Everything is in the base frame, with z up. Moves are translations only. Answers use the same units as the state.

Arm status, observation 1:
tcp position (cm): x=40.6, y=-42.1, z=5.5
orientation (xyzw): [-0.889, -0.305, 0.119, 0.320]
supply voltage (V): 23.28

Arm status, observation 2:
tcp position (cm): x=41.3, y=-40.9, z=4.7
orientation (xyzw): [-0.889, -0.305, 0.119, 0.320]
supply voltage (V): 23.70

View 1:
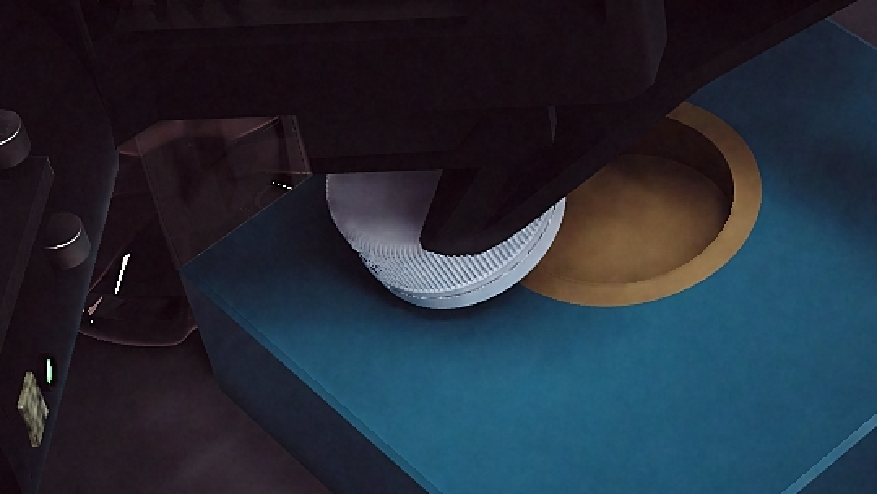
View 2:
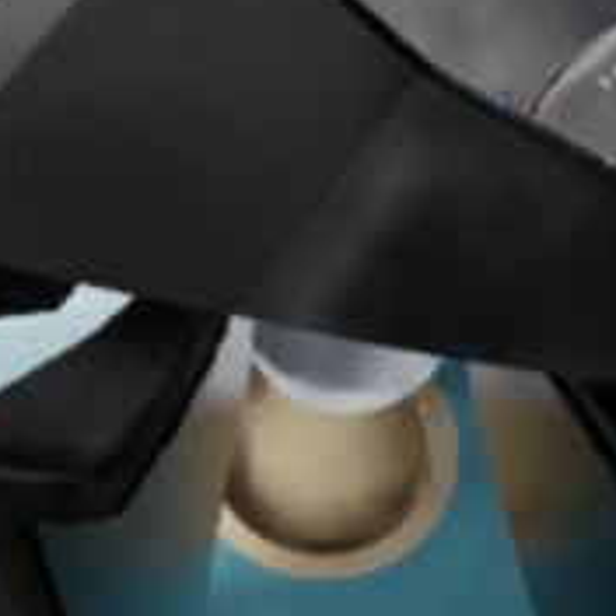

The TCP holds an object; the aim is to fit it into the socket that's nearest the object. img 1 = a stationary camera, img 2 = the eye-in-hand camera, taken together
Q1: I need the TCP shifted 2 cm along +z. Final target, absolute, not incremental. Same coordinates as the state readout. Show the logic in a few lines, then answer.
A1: Now at x=41.3, y=-40.9, z=4.7
Move by x=0.0, y=0.0, z=2.0
x: 41.3 + 0.0 = 41.3
y: -40.9 + 0.0 = -40.9
z: 4.7 + 2.0 = 6.7
Answer: x=41.3, y=-40.9, z=6.7
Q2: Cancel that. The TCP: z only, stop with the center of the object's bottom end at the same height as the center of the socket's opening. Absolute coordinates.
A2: x=41.3, y=-40.9, z=3.9
